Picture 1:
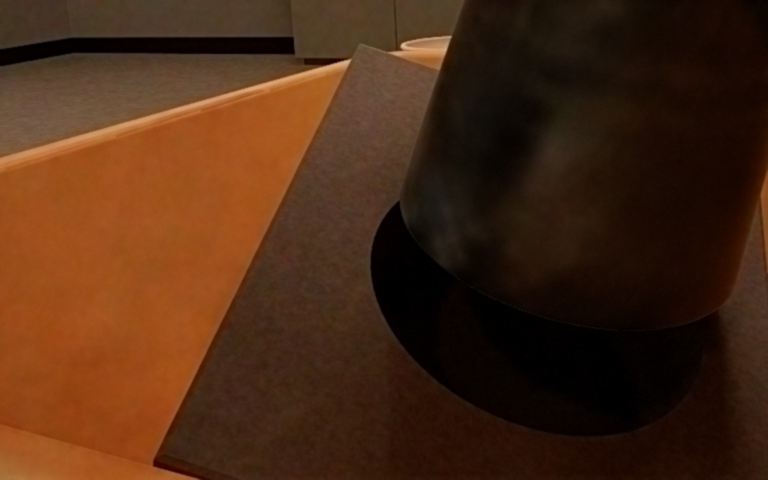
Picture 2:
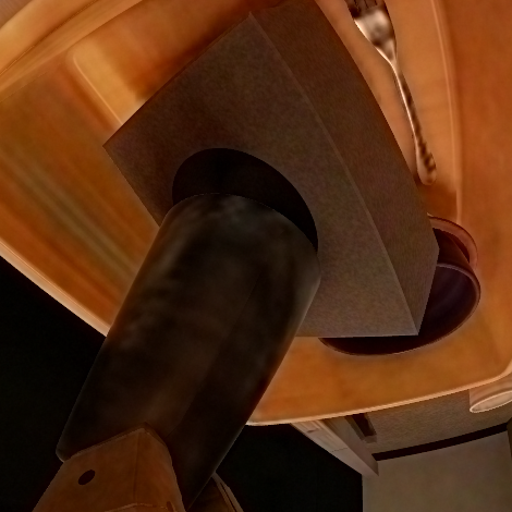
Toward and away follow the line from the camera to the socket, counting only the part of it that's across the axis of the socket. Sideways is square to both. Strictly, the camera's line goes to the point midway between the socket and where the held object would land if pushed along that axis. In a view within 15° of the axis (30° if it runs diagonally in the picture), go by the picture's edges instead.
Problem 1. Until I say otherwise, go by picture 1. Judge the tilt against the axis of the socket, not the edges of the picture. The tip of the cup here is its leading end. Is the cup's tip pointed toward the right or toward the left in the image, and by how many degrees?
Toward the right, 9°

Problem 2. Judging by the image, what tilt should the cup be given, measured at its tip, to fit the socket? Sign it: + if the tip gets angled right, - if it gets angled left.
-9°

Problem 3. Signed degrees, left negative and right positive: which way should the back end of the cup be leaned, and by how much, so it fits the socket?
+9°

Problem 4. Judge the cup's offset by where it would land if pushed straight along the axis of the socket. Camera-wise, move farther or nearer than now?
Nearer

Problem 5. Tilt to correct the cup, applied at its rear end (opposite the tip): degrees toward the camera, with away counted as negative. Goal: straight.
9°

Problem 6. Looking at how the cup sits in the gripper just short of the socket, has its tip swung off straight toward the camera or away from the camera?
Its tip has swung 9° toward the camera.

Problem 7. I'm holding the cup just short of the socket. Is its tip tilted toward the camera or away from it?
Toward the camera.
